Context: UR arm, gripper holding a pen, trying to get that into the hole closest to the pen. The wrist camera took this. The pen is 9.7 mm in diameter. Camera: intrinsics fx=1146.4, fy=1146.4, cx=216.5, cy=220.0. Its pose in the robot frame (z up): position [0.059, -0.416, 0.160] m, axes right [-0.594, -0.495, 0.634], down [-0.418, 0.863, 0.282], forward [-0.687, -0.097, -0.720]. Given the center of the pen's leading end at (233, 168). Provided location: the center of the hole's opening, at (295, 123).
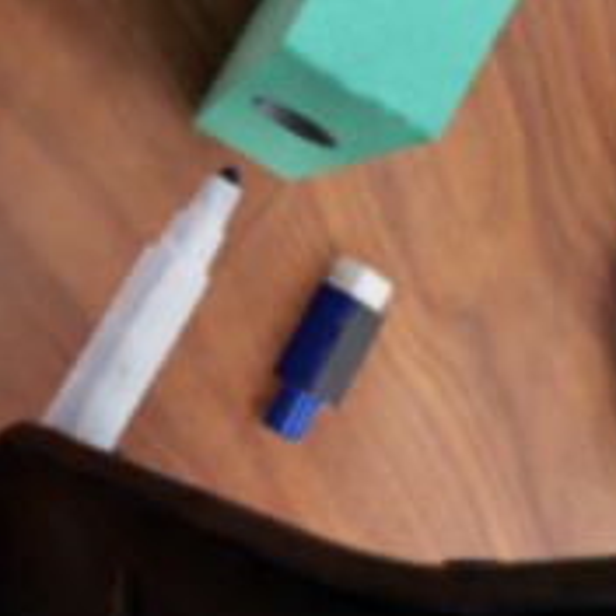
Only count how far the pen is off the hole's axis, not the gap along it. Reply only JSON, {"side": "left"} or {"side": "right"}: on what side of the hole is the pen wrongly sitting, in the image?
{"side": "left"}
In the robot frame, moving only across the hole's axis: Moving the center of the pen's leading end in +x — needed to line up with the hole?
no
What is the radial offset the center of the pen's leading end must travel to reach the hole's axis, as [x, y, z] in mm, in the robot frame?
[-6.3, 0.0, -0.2]
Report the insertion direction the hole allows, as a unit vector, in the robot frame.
[0.00, -1.00, 0.00]
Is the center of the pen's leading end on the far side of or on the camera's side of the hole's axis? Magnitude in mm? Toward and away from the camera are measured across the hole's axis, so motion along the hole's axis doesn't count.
Can't tell exactly from this view: somewhere between 12.0 mm to the camera's side and 1.0 mm to the camera's side. I'd look again from closer, or from another side.
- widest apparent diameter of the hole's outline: 87 px
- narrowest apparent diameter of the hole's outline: 18 px
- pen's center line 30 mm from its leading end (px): (122, 357)
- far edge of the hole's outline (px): (290, 130)
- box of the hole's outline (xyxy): [257, 100, 333, 146]
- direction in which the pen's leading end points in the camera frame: [0.50, -0.85, 0.16]
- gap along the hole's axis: 10.8 mm
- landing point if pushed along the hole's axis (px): (271, 102)
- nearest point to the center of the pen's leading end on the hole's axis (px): (258, 188)
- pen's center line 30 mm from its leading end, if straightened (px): (124, 358)
